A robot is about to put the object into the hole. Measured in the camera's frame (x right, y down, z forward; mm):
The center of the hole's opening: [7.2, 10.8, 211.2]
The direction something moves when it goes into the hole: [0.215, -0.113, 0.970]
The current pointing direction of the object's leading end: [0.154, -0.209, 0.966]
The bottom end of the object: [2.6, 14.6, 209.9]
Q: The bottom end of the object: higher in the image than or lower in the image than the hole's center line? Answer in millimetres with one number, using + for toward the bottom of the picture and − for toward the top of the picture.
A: 4
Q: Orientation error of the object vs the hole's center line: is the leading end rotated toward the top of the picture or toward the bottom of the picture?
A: up
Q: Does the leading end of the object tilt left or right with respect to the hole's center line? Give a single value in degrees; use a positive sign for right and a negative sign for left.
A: -3
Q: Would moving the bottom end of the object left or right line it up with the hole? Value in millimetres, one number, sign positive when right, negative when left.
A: 4
